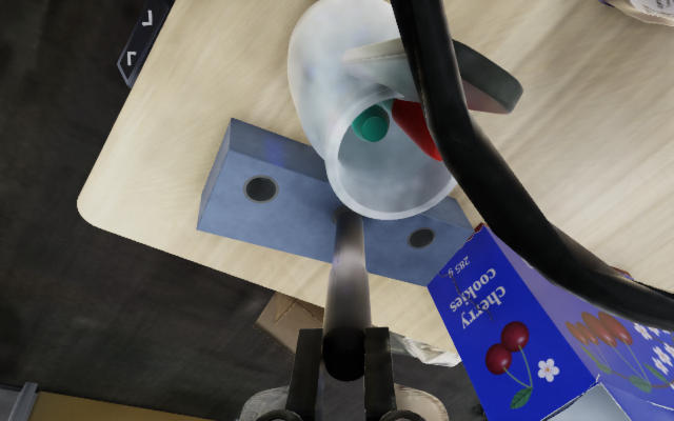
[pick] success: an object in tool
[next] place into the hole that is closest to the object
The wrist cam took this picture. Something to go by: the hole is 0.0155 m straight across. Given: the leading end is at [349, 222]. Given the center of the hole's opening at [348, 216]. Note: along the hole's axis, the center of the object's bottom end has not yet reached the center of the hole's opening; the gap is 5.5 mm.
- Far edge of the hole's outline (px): [350, 225]
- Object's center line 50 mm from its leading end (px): [348, 262]
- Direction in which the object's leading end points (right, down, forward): [0.04, -0.34, 0.94]
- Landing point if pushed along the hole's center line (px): [348, 216]

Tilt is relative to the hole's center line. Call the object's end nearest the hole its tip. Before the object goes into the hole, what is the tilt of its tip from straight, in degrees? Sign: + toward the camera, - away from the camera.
-22°

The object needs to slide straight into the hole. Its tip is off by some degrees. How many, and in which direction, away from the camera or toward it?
22 degrees, away from the camera.

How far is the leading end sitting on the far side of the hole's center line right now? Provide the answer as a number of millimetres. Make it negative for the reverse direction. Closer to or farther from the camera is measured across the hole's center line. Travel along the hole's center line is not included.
0
